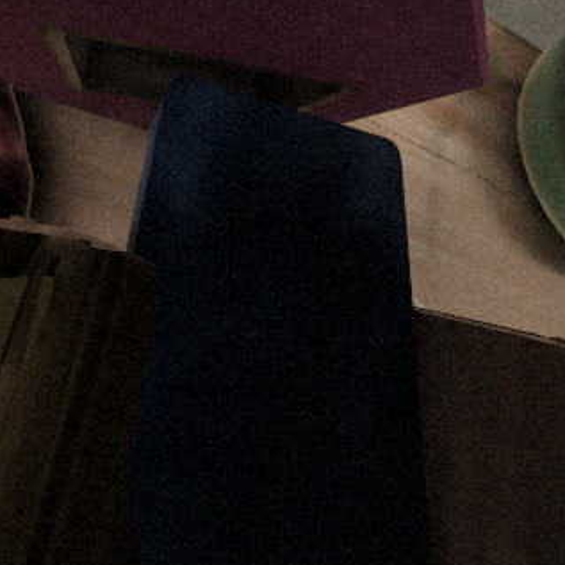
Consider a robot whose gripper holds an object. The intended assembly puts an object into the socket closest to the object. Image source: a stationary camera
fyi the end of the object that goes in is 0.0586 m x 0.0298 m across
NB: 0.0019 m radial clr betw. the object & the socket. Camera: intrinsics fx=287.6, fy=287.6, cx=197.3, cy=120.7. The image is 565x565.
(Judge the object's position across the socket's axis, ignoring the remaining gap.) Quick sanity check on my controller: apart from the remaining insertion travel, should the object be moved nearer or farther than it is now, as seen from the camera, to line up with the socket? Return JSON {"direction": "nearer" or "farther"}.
{"direction": "nearer"}

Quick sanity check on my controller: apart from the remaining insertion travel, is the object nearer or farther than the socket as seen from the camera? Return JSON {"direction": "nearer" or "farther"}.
{"direction": "farther"}

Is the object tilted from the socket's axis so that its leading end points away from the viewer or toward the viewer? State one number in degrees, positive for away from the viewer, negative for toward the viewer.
8

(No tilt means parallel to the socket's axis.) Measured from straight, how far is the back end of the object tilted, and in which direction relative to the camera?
8°, toward the camera

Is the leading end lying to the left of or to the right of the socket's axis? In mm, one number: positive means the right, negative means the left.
18.2

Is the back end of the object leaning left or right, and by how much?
Left, 5°

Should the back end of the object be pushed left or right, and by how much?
Right, 5°

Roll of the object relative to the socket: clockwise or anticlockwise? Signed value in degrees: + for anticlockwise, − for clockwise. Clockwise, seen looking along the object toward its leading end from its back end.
0
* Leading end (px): (265, 125)
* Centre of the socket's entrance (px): (199, 89)
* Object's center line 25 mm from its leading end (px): (254, 221)
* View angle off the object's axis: 68 degrees
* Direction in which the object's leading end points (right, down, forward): [0.19, -0.92, 0.35]
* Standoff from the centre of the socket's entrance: 7.4 mm
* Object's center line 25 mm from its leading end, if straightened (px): (262, 222)
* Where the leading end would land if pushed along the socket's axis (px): (266, 98)
